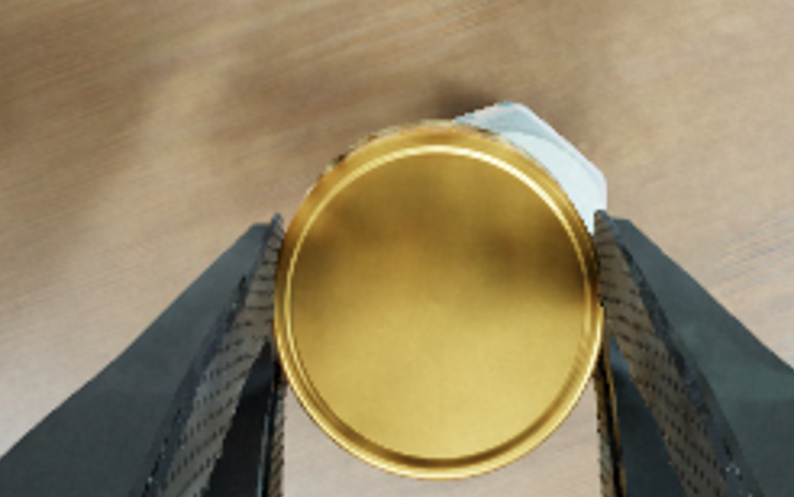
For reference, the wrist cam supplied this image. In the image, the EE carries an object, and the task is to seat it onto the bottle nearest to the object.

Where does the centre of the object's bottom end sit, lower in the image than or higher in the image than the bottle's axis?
higher

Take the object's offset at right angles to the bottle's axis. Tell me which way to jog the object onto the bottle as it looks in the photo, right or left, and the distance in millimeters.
Right, 12.8 millimeters

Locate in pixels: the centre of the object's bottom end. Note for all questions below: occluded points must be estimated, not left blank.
[436, 276]

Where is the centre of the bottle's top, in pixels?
[510, 232]

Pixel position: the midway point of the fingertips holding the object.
[439, 260]

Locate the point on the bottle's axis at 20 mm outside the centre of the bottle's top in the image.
[522, 259]

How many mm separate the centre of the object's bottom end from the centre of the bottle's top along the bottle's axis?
Can't tell exactly when looking along the axis: about 25 to 40 mm. A side view would settle it.

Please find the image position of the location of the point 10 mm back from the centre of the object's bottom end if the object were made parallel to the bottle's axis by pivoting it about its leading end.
[436, 298]

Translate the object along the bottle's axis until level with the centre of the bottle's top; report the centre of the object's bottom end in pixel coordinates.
[437, 225]
